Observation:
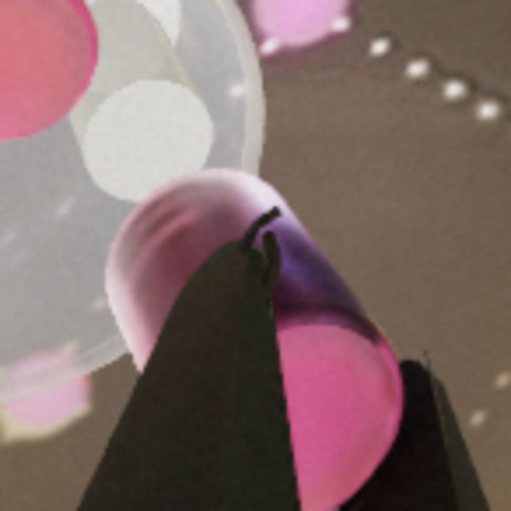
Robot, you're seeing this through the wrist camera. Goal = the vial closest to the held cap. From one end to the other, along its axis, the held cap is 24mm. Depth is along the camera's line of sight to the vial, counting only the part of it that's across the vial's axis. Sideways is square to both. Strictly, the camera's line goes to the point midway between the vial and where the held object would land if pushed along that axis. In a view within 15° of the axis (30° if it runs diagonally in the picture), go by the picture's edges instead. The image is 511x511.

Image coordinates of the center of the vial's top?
(148, 141)
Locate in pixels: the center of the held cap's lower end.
(203, 263)
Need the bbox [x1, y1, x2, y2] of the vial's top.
[83, 81, 212, 201]
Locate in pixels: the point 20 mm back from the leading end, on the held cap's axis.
(282, 395)
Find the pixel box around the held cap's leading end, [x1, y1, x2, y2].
[106, 168, 297, 356]
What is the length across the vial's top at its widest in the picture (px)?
133 px
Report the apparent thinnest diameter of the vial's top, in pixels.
116 px
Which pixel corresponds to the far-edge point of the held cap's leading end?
(238, 342)
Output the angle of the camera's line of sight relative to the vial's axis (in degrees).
29 deg
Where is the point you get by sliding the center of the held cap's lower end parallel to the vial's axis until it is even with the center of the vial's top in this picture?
(158, 158)
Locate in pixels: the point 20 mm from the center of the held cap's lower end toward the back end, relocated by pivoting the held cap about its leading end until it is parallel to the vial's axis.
(268, 410)
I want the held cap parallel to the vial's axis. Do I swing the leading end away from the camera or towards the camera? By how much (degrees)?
towards, 2 deg
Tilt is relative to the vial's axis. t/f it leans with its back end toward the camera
true
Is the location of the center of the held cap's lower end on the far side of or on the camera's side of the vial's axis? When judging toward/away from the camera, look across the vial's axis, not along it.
far side
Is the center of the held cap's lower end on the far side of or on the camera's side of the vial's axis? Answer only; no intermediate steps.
far side
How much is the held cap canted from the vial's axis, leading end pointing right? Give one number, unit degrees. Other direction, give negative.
-4
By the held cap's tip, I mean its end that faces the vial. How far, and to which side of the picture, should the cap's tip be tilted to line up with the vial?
4° to the right
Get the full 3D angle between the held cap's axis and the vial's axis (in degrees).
4 deg
